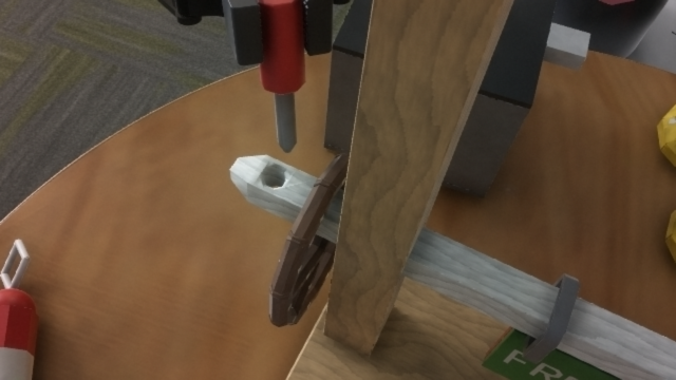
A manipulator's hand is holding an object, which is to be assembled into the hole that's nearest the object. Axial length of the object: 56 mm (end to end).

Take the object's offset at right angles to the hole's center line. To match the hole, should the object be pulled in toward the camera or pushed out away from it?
Pulled in
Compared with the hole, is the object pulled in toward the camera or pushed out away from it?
Pushed out
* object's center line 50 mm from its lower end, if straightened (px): (288, 45)
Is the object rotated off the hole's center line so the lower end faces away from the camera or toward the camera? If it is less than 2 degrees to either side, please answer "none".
toward
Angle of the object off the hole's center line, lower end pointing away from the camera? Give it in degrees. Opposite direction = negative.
-16
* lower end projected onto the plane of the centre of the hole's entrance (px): (287, 154)
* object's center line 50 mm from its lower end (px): (278, 14)
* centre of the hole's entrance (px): (275, 177)
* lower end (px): (287, 151)
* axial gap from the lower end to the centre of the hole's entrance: 1.8 mm
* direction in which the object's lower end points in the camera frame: [0.00, 0.74, 0.68]
